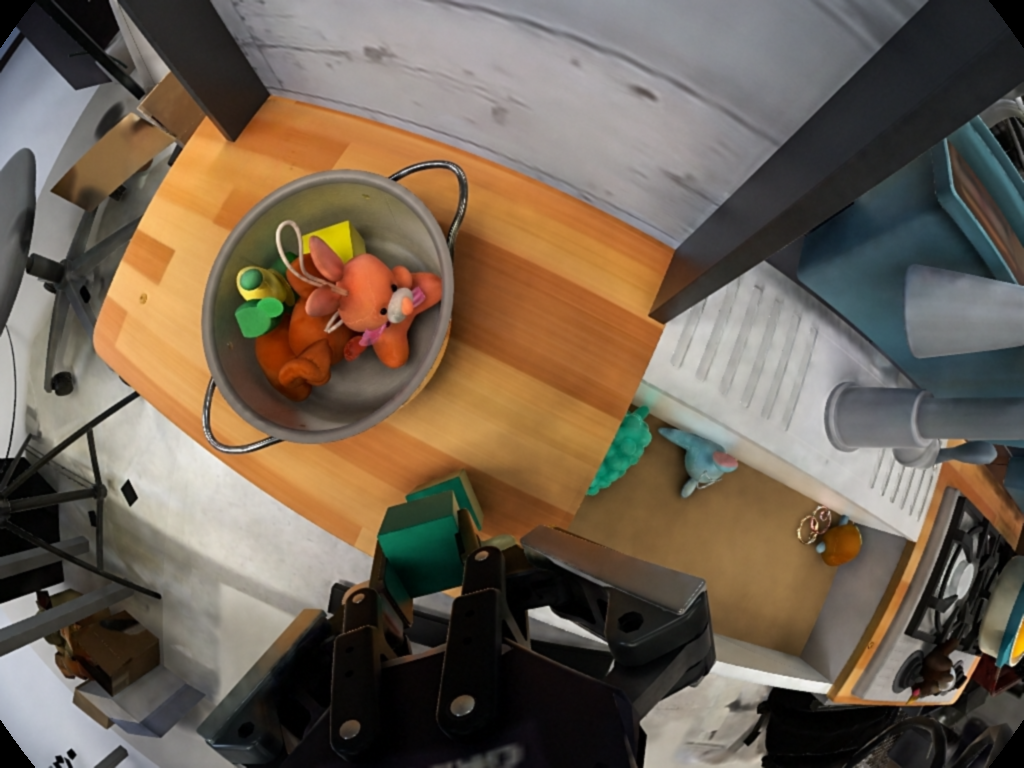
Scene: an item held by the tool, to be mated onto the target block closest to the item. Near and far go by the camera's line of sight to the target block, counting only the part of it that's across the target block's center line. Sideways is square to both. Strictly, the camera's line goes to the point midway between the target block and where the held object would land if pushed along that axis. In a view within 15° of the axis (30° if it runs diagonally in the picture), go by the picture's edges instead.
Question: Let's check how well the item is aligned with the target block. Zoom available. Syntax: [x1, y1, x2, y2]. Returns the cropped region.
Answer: [380, 450, 540, 610]
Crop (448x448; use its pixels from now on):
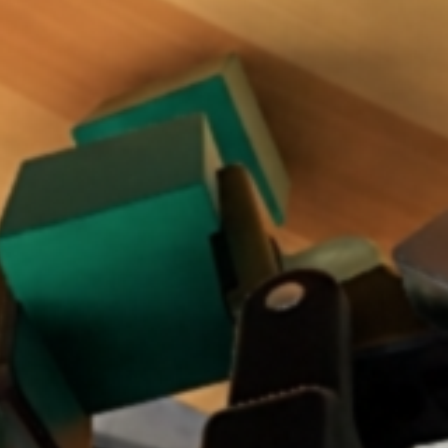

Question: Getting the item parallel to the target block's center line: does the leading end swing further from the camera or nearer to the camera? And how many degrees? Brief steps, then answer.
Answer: Leading end at (142, 219)
20 mm back along its center line: (136, 278)
If it were straight, that would be at (119, 259)
The difference has a component of 8.6 px further from the camera
At about 6.63 px/mm, that's 8.6 / 6.63 = 1.3 mm
Its back end leans asin(1.3 / 20) = 4° that way, so its leading end points nearer to the camera
Answer: further, 4 degrees

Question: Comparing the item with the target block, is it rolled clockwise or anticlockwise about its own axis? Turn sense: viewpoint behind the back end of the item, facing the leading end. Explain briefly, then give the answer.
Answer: Across its leading end, its midline runs from (53, 243) to (233, 194)
Matched to the target block, that would run from (56, 250) to (230, 187)
So it's rolled about 5° clockwise
Answer: clockwise

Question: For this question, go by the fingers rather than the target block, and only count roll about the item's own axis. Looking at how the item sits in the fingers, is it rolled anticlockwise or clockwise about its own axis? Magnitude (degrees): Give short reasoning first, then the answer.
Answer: Across its leading end, its midline runs from (53, 243) to (233, 194)
Square in the fingers, that would run from (56, 251) to (230, 186)
So it's rolled about 5° clockwise
Answer: clockwise, 5 degrees

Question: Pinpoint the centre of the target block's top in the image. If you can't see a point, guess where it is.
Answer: (176, 179)

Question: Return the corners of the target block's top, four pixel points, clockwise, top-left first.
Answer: (68, 129), (222, 74), (285, 226), (132, 278)

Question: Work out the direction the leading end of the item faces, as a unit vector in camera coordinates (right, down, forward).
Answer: [-0.14, -0.08, 0.99]

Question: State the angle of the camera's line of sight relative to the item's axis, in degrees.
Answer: 24 degrees

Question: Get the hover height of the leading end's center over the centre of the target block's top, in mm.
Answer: 27.1 mm

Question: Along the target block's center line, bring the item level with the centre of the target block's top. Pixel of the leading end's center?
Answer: (167, 177)

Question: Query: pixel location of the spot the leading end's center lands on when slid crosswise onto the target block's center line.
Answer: (152, 221)
